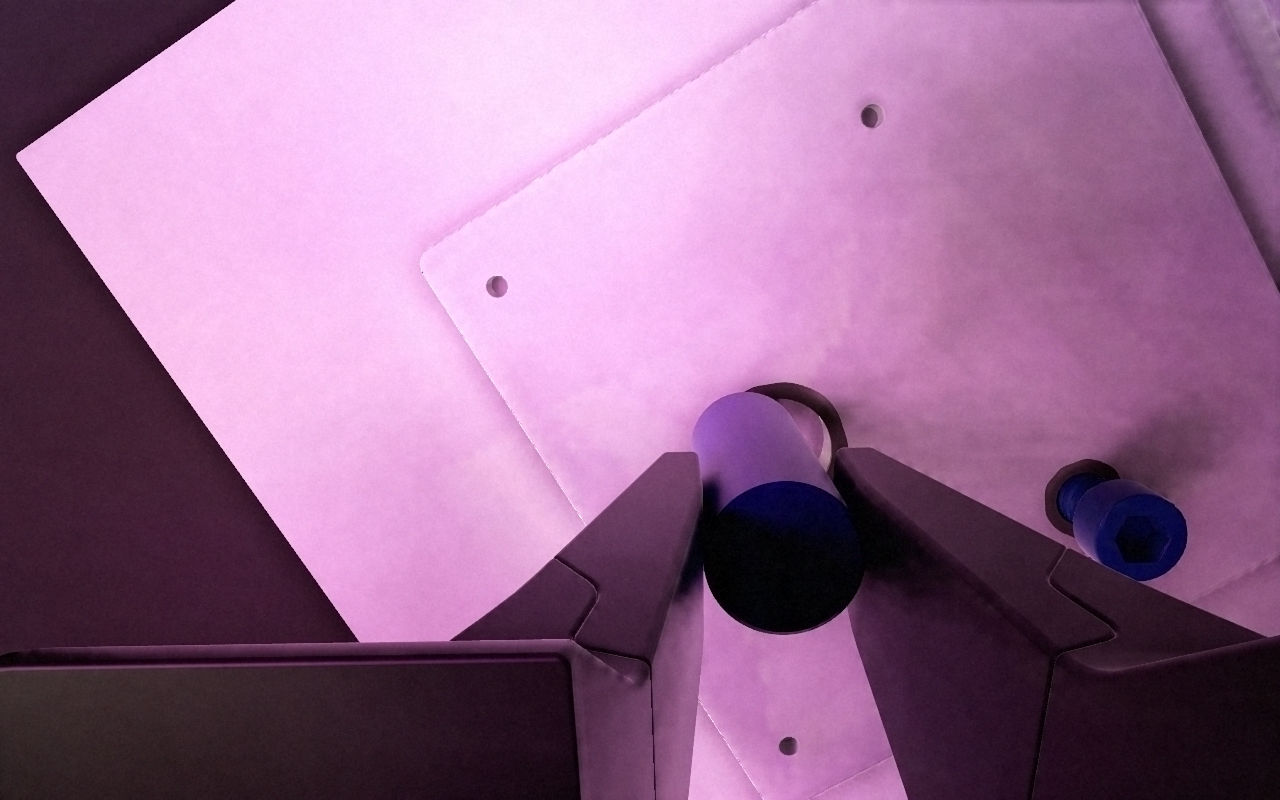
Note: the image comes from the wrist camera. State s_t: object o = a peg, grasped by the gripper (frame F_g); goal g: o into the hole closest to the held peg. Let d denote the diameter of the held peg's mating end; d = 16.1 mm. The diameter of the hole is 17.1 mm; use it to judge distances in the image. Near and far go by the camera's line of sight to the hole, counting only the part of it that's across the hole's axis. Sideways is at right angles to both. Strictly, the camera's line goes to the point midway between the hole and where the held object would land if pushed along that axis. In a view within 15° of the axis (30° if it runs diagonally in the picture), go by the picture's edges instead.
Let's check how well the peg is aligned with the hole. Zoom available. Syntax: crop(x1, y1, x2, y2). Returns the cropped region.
crop(580, 300, 910, 630)
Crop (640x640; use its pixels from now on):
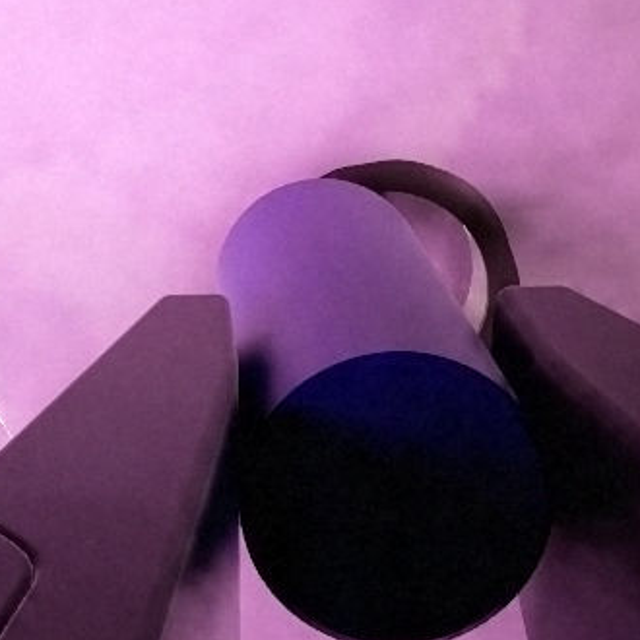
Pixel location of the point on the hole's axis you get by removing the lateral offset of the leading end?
[393, 317]
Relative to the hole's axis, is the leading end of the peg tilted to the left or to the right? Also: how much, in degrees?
Left, 0.3°
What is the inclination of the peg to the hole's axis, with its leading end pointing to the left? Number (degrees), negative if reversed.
0.3
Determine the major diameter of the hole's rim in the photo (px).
213 px
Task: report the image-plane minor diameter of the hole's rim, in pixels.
201 px
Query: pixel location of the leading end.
[319, 279]
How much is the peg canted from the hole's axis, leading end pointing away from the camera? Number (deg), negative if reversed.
0.5
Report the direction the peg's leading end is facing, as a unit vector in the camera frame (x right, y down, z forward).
[0.02, -0.19, 0.98]
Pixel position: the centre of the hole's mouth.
[383, 294]
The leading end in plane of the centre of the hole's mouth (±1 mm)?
No
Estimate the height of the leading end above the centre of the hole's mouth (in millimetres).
7.2 mm
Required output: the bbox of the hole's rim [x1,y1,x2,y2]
[278, 192, 487, 394]
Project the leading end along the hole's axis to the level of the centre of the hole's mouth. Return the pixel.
[312, 257]
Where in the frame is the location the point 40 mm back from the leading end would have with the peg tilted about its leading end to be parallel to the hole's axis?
[378, 453]
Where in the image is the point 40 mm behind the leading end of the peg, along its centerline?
[379, 447]
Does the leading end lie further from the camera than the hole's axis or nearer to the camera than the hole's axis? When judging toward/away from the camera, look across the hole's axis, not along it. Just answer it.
Nearer
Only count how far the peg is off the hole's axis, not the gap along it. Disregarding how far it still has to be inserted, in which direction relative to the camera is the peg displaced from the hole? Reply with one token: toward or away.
toward
